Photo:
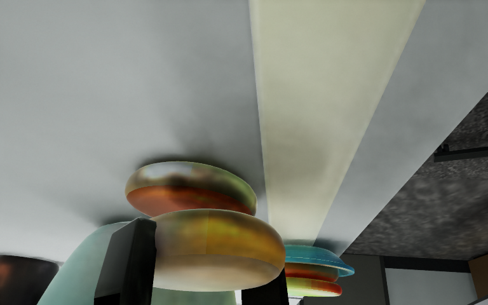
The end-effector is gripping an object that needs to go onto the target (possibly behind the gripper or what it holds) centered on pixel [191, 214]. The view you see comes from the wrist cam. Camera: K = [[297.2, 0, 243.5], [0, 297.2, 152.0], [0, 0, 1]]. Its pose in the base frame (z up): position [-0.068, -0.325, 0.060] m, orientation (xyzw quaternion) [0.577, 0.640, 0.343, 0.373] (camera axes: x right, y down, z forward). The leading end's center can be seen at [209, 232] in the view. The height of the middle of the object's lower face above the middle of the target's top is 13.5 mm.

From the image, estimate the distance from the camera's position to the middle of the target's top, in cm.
15.6 cm
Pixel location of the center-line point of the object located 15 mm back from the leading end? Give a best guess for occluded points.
[208, 269]
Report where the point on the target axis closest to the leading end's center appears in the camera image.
[186, 241]
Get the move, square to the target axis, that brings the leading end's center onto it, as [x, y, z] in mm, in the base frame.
[22.9, -12.3, 0.0]
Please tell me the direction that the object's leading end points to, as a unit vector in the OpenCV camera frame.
[-0.02, -0.83, 0.56]
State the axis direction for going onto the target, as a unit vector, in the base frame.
[0.00, 0.00, -1.00]
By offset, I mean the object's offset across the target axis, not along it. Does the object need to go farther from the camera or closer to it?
Farther from the camera, by 24 mm.
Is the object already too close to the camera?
Yes
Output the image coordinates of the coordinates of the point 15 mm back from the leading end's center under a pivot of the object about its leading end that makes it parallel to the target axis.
[204, 270]
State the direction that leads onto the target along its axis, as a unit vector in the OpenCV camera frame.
[0.08, -0.87, 0.49]
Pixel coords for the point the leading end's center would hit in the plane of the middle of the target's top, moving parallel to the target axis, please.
[214, 201]
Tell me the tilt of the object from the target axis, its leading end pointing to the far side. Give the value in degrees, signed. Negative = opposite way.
6
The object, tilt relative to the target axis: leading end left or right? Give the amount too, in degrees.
left, 5 degrees
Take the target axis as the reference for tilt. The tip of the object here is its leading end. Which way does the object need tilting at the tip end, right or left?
Right
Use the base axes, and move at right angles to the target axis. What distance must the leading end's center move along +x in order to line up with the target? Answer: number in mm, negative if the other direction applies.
23
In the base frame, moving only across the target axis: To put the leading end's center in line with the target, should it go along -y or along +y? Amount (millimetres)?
-y, 12 mm
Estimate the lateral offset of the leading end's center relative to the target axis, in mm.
26 mm
